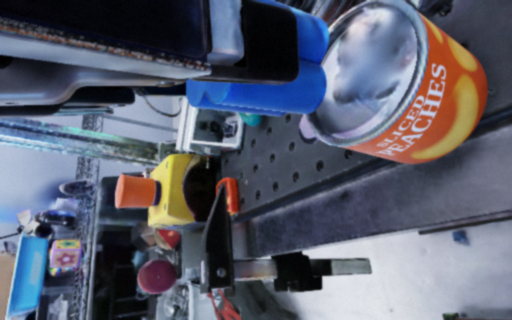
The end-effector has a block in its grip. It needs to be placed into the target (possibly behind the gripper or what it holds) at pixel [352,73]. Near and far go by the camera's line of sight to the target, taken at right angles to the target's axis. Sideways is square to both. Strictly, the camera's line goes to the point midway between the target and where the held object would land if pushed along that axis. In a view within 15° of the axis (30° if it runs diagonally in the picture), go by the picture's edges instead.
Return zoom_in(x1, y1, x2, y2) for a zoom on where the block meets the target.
zoom_in(220, 0, 460, 240)
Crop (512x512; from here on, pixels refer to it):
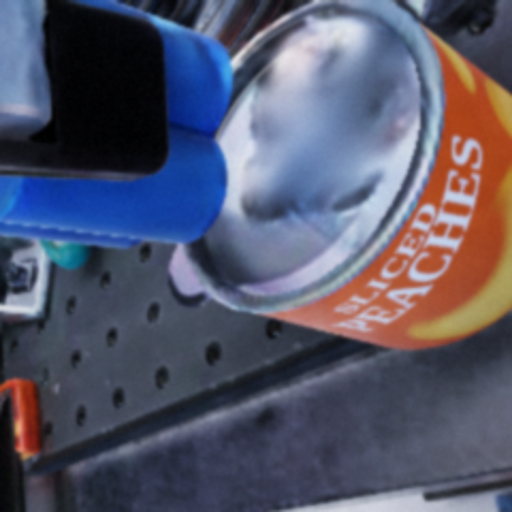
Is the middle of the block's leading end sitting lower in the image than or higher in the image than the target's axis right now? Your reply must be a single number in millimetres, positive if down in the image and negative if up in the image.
8
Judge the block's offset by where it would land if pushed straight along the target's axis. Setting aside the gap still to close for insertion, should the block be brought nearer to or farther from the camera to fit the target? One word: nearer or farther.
nearer
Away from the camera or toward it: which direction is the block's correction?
Toward the camera.
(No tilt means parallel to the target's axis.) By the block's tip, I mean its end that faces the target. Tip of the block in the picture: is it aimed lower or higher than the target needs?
higher
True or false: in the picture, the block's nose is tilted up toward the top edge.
True
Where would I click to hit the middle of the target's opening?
x=281, y=157
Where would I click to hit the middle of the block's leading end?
x=159, y=150
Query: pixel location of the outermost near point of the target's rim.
x=394, y=202
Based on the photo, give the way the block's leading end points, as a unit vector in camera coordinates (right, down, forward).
[0.82, 0.00, 0.57]
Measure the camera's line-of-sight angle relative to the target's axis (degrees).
44°
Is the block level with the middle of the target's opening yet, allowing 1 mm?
No
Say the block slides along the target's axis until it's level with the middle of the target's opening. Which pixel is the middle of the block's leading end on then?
x=248, y=187
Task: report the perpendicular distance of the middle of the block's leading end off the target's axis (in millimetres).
9 mm
